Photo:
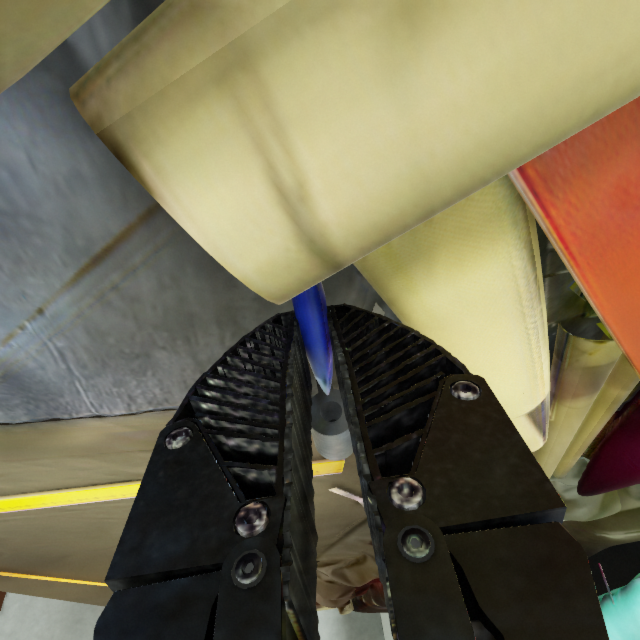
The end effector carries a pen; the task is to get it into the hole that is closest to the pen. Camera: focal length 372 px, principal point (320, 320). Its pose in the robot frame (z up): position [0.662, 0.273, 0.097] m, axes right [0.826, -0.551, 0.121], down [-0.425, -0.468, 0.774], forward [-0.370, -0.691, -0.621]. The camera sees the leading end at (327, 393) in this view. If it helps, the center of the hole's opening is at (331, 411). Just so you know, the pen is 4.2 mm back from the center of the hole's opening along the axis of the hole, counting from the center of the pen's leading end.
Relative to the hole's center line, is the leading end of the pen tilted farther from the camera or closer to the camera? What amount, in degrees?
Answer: farther, 1°
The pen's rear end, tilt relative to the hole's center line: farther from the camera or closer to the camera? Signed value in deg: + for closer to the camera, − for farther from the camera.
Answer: 1
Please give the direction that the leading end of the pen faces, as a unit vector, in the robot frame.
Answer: [-0.47, -0.89, -0.02]
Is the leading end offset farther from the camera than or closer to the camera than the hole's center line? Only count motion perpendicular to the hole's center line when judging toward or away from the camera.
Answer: farther
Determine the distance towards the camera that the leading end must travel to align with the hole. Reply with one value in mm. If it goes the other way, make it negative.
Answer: 5.8
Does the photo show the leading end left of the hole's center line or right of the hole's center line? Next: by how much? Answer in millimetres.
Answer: left, 0.1 mm
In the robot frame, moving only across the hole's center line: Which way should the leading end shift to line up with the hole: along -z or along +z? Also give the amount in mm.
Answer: +z, 5.8 mm
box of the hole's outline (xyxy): [320, 401, 342, 421]
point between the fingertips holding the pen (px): (317, 344)
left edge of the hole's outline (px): (320, 413)
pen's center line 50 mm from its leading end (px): (313, 319)
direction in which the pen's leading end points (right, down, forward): [0.10, 0.60, 0.79]
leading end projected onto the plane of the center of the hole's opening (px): (328, 398)
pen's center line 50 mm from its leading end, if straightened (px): (313, 316)
